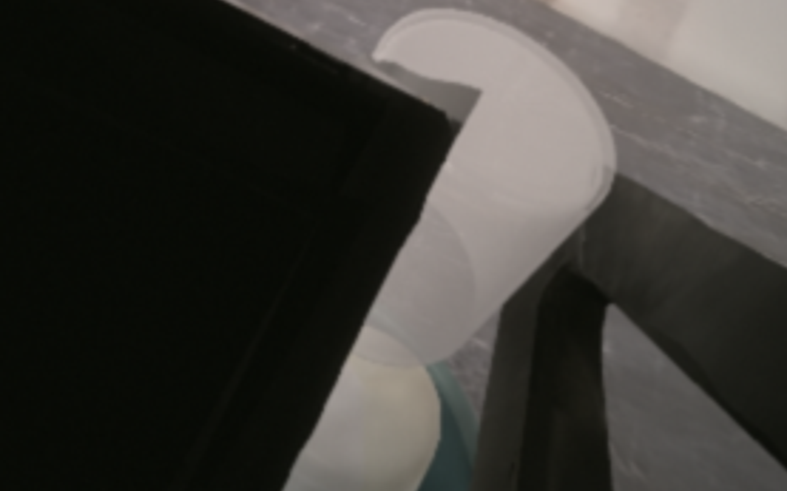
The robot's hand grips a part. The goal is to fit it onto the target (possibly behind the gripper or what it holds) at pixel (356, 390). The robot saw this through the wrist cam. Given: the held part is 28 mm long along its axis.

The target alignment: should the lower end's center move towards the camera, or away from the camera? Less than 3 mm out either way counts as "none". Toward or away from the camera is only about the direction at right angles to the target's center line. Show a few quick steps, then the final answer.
Lower end at (381, 259), target at (356, 390)
Gap along the axis ≈ 17.7 mm
Pushed straight on, it lands at (345, 355)
Its miss has a component of 27.6 px away from the camera
Scale that way ≈ 6.95 px/mm
Offset = 27.6 / 6.95 = 4.0 mm
So: towards
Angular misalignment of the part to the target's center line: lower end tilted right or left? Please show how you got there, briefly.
Lower end at (381, 259)
20 mm back along its center line: (464, 149)
If it were straight, that would be at (431, 123)
The difference has a component of 40.6 px right
At about 10.13 px/mm, that's 40.6 / 10.13 = 4.0 mm
Its tail end leans asin(4.0 / 20) = 12° that way, so its lower end points left
So: left
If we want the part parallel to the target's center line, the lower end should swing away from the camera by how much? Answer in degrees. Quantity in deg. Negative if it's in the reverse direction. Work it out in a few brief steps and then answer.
If it were straight, the part would be seen about 45° from end-on
It's seen about 42° from end-on
Its tail end leans 45 - 42 = 3° towards the camera, so its lower end points away from the camera
So: -3
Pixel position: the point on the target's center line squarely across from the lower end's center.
(394, 293)
